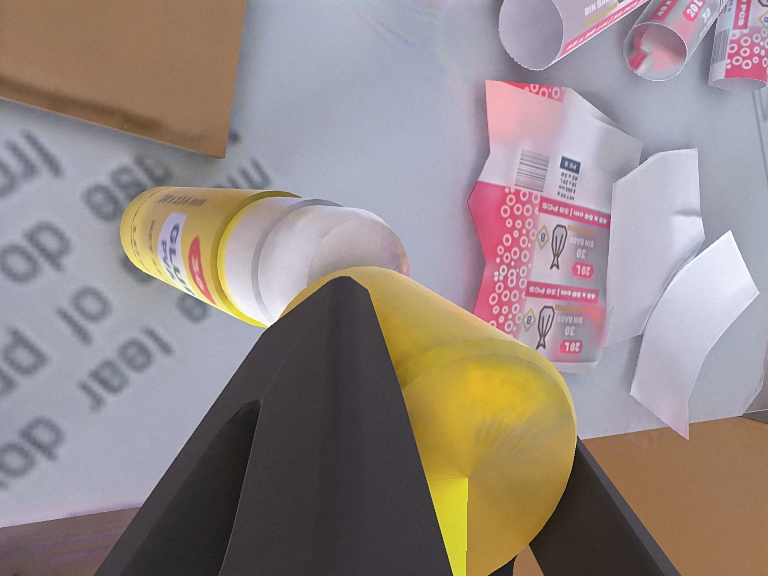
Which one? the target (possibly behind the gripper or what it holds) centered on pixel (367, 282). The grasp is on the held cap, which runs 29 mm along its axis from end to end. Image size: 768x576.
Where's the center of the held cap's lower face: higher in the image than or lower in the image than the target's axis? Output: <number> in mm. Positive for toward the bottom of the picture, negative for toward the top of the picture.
+10.4
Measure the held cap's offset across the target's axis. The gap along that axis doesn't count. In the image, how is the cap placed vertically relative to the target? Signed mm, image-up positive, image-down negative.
-10.4 mm
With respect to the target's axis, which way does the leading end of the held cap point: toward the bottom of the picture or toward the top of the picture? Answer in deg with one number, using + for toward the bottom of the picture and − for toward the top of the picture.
-10
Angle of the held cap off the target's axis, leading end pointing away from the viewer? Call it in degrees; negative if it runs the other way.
+11
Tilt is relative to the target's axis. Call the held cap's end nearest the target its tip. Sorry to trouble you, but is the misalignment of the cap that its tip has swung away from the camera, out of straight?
Yes
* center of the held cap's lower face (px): [359, 359]
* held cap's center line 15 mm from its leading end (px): [404, 408]
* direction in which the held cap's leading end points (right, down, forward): [-0.37, -0.25, 0.89]
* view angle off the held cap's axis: 30 deg
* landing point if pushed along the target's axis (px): [344, 352]
